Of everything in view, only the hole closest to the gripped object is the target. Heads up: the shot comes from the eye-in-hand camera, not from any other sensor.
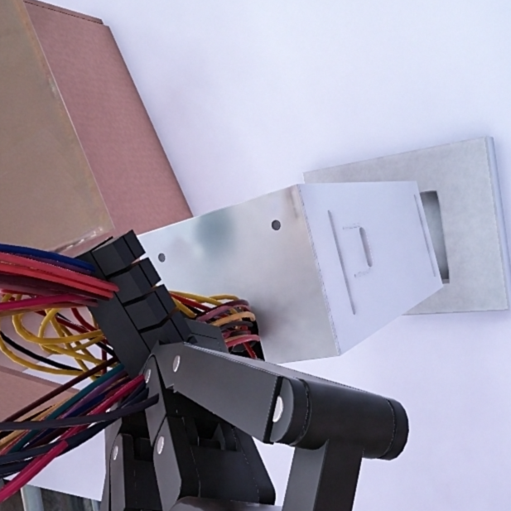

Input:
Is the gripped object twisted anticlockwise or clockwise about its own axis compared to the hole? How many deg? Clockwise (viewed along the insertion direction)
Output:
6° anticlockwise
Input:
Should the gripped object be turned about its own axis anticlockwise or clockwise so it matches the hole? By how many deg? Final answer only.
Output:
6° clockwise
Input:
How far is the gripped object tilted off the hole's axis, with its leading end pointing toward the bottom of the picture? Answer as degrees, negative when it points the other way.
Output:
1
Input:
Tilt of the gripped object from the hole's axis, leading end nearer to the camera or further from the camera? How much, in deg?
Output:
0°
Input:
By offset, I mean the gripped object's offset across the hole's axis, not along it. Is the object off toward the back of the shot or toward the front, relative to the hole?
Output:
Toward the front
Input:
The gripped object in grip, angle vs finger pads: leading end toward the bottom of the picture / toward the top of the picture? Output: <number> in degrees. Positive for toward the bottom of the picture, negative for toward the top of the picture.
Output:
-3
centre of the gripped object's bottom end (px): (364, 249)
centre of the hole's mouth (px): (384, 243)
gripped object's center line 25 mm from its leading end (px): (348, 253)
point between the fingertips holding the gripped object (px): (151, 322)
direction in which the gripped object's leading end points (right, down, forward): [0.52, -0.11, 0.85]
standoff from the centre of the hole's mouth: 75.3 mm
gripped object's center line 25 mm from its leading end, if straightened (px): (348, 254)
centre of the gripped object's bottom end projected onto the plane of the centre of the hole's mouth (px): (400, 236)
